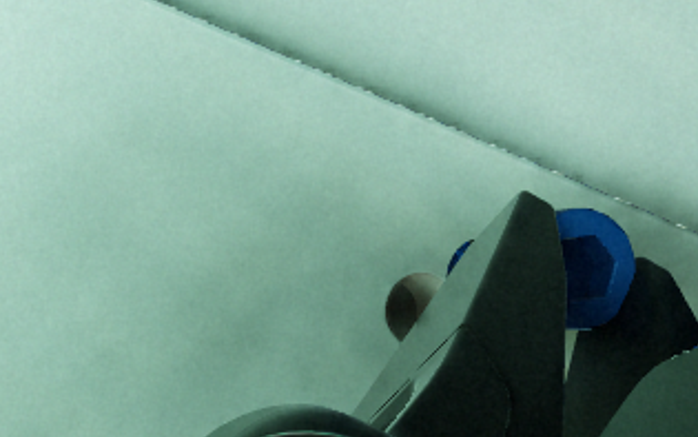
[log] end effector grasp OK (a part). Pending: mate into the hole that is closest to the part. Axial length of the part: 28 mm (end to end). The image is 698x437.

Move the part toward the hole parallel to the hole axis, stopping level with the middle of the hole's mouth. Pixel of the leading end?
(438, 278)
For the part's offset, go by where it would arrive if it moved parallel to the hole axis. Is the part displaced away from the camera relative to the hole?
Yes
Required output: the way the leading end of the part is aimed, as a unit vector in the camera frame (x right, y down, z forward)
[-0.52, 0.16, 0.84]
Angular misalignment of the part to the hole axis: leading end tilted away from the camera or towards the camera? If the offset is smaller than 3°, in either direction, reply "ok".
ok
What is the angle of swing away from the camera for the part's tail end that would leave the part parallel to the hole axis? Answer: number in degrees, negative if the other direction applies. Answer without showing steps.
-1.1
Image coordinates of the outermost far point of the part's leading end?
(508, 270)
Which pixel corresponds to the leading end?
(477, 273)
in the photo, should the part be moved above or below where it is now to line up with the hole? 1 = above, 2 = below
2
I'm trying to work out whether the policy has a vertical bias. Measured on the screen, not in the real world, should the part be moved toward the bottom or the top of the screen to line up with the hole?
Bottom
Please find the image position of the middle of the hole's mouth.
(421, 309)
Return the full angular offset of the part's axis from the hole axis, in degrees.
2.1
